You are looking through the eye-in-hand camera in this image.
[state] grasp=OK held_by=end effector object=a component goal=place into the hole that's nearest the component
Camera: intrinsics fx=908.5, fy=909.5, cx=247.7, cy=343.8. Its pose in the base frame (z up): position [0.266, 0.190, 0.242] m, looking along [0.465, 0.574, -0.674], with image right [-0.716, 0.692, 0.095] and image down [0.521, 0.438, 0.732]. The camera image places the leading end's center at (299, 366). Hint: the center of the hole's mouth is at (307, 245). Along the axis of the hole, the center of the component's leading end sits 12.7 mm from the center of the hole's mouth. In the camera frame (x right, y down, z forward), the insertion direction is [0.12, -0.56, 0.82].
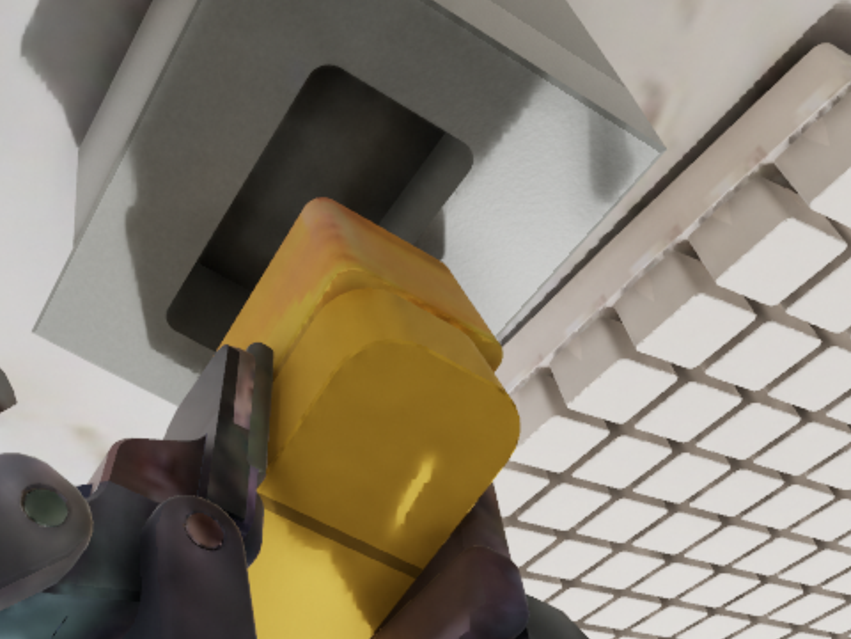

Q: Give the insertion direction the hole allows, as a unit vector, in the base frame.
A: [0.00, 0.31, -0.95]
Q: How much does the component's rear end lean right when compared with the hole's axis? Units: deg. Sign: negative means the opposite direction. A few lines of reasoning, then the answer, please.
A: Leading end at (299, 366)
50 mm back along its center line: (332, 510)
If it were straight, that would be at (273, 554)
The difference has a component of 50.5 px right
At about 6.61 px/mm, that's 50.5 / 6.61 = 7.6 mm
Its rear end leans asin(7.6 / 50) = 9° that way, so its leading end points left
So: 9
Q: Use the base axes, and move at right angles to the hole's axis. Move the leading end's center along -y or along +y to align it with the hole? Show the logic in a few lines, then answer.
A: Move right ≈ -1.7 mm, along [-0.66, 0.71, 0.23]
Move farther from the camera ≈ -20.5 mm, along [0.75, 0.63, 0.21]
y: -1.7 × 0.71 + -20.5 × 0.63 = -14.1 mm
So: -y
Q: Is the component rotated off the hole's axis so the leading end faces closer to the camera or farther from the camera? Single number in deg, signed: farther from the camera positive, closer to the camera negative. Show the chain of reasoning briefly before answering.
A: Leading end at (299, 366)
50 mm back along its center line: (332, 510)
If it were straight, that would be at (273, 554)
The difference has a component of 45.7 px closer to the camera
At about 4.67 px/mm, that's 45.7 / 4.67 = 9.8 mm
Its rear end leans asin(9.8 / 50) = 11° that way, so its leading end points farther from the camera
So: 11
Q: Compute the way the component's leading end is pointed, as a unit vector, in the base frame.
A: [0.25, 0.31, -0.92]
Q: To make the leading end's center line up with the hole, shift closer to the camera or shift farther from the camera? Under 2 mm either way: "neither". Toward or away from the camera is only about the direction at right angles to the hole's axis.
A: Closer
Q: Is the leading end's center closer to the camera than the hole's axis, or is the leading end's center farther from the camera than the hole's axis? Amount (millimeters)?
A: 20.5 mm farther
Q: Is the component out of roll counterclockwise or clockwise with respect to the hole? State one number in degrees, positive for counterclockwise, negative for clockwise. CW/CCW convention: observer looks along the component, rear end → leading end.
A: -1
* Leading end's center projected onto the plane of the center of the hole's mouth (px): (304, 331)
